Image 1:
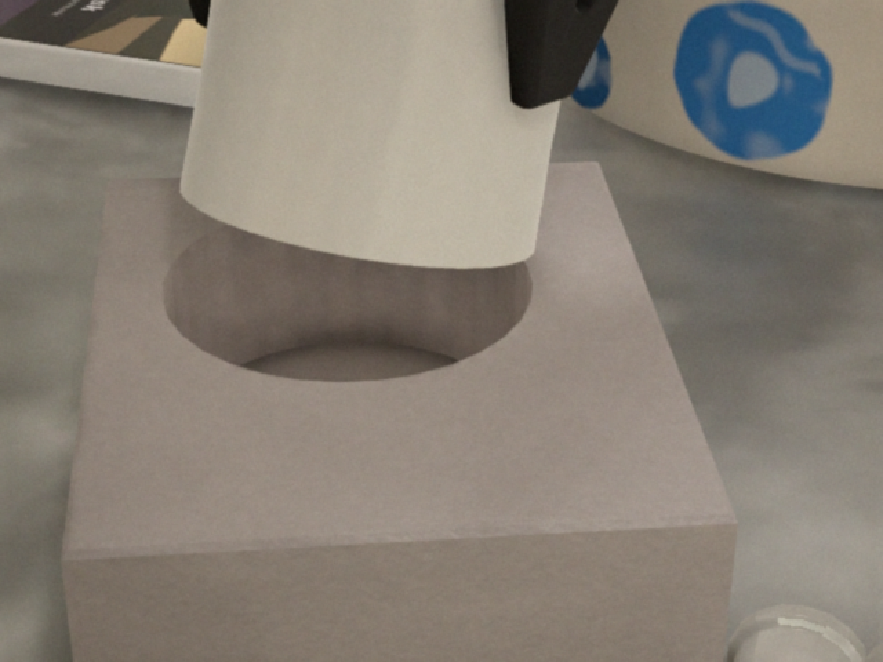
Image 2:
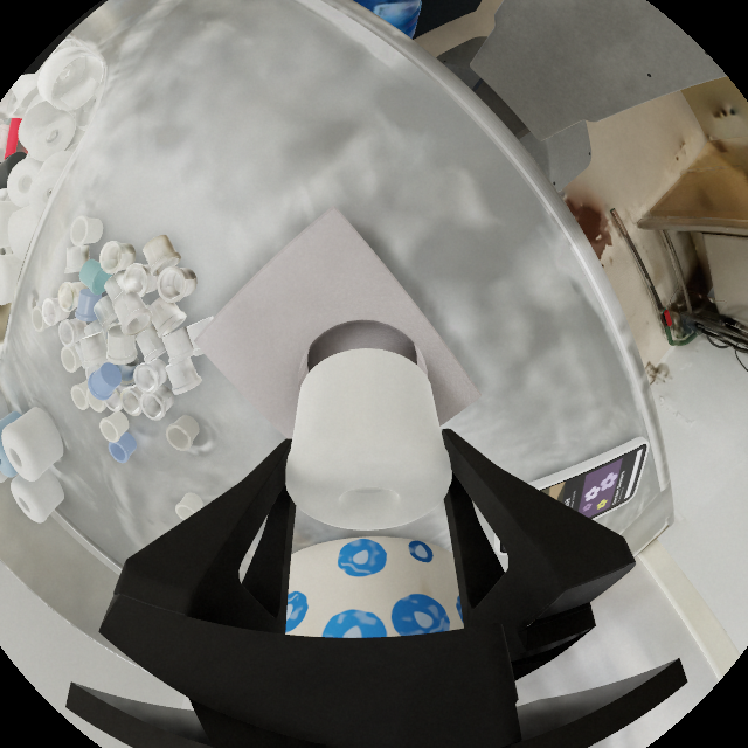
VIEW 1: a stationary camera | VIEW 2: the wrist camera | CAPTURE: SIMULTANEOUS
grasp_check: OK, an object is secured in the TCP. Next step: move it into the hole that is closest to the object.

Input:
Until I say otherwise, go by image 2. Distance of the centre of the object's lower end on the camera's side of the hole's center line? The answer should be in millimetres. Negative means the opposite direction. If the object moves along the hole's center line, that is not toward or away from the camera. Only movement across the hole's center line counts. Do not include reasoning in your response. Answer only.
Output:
-4.8

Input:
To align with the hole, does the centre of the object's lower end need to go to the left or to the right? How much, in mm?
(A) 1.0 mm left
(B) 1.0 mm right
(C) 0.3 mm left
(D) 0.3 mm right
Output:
A

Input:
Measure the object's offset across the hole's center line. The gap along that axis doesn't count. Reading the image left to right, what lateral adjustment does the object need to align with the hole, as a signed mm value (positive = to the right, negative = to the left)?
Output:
-1.0 mm

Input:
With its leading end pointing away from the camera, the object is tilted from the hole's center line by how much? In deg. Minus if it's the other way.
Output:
-18.2

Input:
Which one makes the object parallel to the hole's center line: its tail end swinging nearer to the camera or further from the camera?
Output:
Nearer
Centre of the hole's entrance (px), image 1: (347, 283)
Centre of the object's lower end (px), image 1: (358, 216)
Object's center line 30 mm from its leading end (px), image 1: (390, 31)
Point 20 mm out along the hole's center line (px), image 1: (345, 171)
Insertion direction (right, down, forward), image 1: [-0.01, 0.86, 0.51]
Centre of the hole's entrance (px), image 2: (363, 384)
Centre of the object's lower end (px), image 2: (366, 403)
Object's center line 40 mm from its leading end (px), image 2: (368, 483)
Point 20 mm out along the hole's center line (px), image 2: (363, 404)
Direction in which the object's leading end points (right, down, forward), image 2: [-0.04, -0.63, 0.78]
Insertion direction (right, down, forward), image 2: [-0.04, -0.35, 0.94]
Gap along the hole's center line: 9.7 mm
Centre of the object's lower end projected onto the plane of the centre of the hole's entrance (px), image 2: (365, 394)
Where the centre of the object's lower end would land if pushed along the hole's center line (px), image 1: (359, 269)

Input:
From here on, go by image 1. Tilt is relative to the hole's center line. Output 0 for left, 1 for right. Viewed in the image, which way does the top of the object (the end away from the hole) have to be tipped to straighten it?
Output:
0

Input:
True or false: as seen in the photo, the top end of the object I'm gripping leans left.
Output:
False
